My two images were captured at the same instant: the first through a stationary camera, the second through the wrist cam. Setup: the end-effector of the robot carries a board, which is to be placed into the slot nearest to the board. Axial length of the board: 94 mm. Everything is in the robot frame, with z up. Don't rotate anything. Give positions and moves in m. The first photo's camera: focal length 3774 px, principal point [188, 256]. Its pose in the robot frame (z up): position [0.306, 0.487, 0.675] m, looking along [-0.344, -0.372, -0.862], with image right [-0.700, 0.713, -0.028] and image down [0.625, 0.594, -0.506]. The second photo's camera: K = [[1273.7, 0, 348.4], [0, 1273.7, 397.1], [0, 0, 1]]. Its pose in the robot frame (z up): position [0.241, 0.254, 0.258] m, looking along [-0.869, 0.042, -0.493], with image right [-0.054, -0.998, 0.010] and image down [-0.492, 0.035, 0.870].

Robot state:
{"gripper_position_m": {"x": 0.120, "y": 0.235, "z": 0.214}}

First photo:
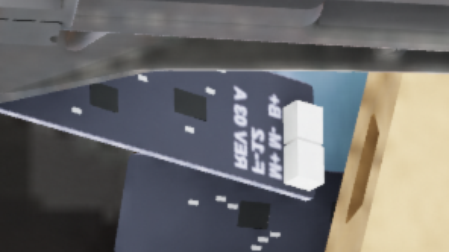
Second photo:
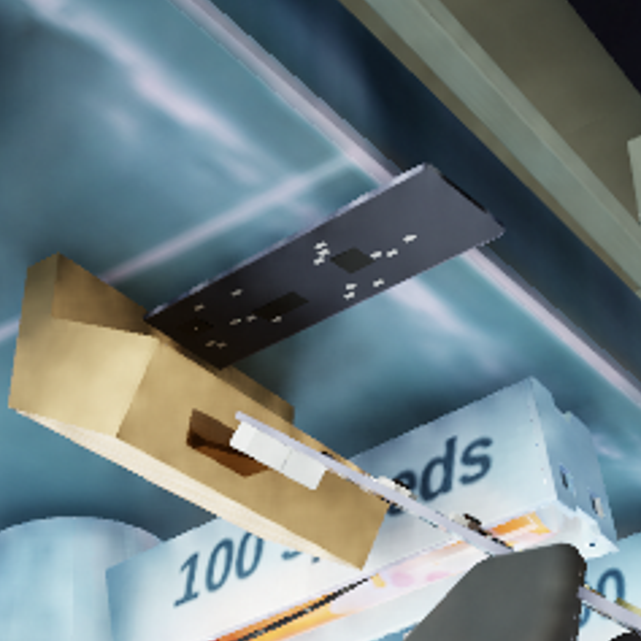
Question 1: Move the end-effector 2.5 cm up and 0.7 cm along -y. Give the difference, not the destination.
{"x": 0.000, "y": -0.007, "z": 0.025}
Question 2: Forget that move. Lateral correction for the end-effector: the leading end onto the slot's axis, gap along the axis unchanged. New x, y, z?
{"x": 0.121, "y": 0.236, "z": 0.215}
